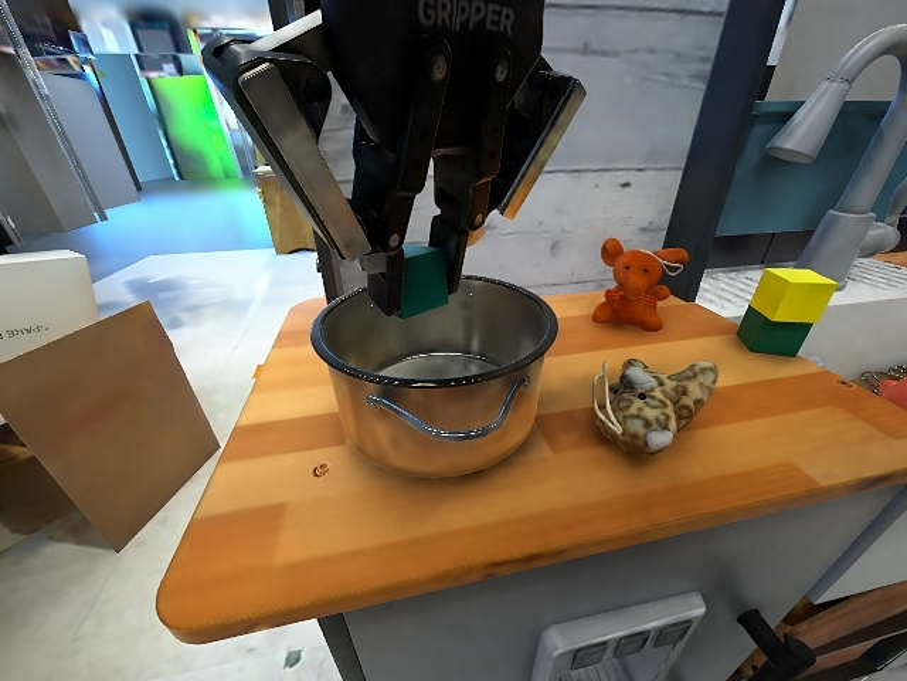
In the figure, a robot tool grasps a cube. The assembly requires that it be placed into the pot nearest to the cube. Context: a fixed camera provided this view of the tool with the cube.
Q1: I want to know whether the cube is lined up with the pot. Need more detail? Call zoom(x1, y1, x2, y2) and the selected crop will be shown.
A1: zoom(110, 70, 610, 570)
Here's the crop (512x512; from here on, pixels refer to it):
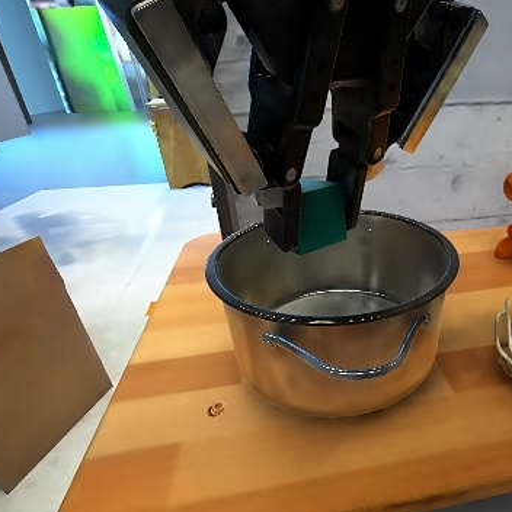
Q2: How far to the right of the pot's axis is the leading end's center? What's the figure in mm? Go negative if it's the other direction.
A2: -12.7
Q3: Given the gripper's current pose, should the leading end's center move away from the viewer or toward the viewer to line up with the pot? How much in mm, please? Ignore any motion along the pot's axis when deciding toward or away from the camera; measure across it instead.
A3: 2.8 mm toward
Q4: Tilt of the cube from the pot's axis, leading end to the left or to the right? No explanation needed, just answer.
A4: Right
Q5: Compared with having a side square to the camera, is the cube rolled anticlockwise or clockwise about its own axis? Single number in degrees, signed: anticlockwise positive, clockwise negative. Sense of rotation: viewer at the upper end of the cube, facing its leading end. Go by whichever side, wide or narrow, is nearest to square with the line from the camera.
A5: 29.8
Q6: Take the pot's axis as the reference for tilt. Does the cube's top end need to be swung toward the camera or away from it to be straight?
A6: The top end needs to be swung toward the camera.
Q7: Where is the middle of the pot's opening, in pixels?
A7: (333, 249)
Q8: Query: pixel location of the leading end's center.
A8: (308, 241)
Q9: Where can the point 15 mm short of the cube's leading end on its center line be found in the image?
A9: (304, 213)
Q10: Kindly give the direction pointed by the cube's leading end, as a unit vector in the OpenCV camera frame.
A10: [0.09, 0.90, 0.43]
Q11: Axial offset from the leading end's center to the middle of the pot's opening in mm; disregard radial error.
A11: 4.1 mm
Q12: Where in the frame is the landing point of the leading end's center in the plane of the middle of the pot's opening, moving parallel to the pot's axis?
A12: (309, 248)
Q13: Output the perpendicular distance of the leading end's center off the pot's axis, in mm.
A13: 13.0
